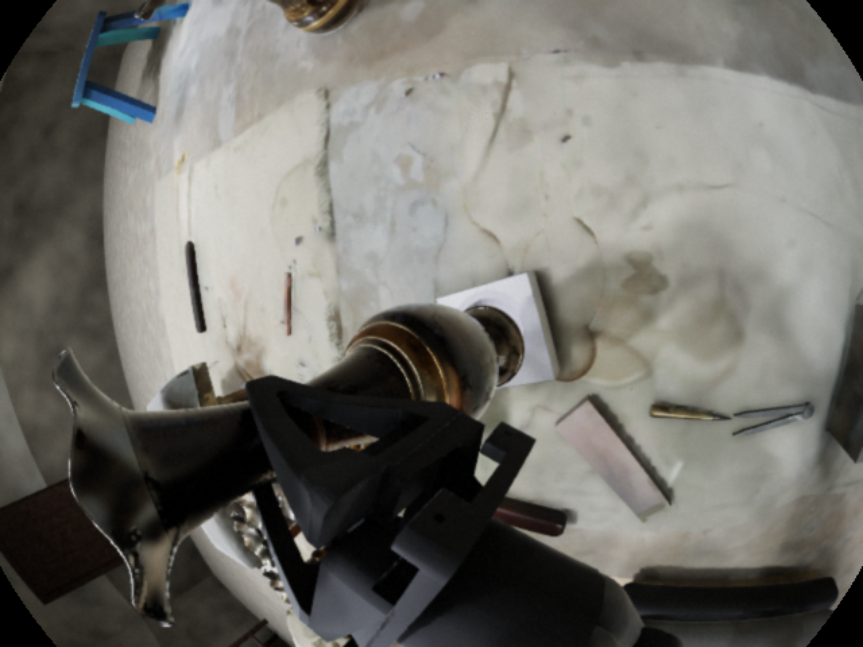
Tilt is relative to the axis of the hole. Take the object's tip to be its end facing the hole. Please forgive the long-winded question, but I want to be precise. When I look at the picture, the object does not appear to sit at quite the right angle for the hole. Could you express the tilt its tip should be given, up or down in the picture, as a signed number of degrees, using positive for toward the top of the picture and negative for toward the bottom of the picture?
+5°
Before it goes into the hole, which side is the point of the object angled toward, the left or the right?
It's angled toward the right.
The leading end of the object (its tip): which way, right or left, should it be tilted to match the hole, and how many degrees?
Left, 4°
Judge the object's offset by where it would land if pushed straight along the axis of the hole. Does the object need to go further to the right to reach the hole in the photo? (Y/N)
N
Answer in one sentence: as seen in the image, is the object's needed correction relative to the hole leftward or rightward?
Its needed correction is leftward.
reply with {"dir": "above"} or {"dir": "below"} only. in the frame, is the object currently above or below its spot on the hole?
{"dir": "above"}
